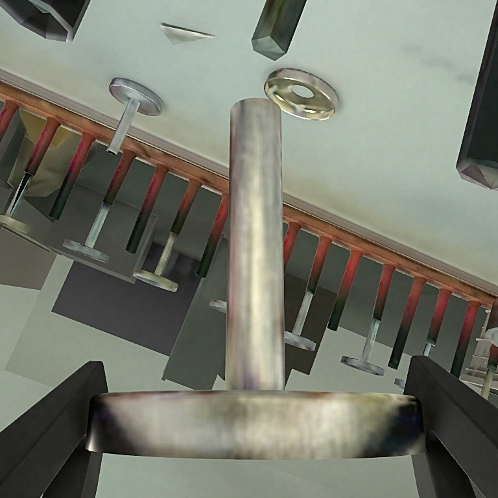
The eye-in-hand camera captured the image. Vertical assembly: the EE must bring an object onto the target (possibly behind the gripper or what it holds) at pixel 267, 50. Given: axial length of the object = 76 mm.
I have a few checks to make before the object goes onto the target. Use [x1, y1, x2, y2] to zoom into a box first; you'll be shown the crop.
[100, 0, 370, 270]
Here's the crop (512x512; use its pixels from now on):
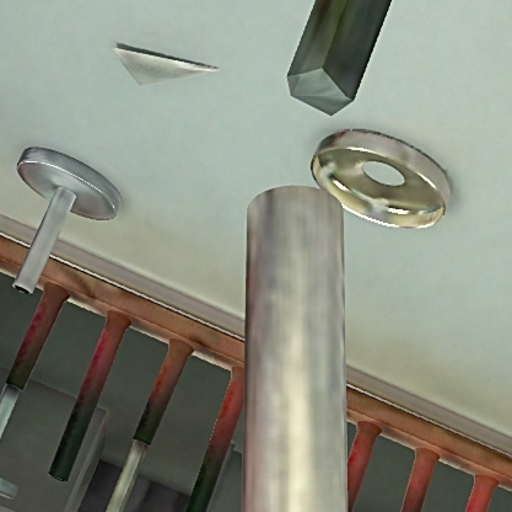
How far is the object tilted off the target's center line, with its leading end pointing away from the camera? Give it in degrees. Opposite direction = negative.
11
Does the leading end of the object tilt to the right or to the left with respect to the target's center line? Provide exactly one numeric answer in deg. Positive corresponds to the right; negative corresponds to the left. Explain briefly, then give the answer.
Leading end at (295, 212)
30 mm back along its center line: (294, 434)
If it were straight, that would be at (207, 426)
The difference has a component of 81.1 px to the right
At about 8.26 px/mm, that's 81.1 / 8.26 = 9.8 mm
Its rear end leans asin(9.8 / 30) = 19° that way, so its leading end points to the left
=> -19
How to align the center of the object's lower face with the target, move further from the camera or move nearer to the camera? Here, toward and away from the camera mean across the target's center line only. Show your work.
Leading end at (295, 212), target at (316, 95)
Gap along the axis ≈ 12.7 mm
Pushed straight on, it lands at (330, 127)
Its miss has a component of 23.3 px further from the camera
Scale that way ≈ 3.99 px/mm
Offset = 23.3 / 3.99 = 5.8 mm
=> nearer
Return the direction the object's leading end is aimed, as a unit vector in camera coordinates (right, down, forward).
[0.01, -0.95, 0.30]
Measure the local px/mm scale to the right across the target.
8.1
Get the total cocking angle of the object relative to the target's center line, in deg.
22
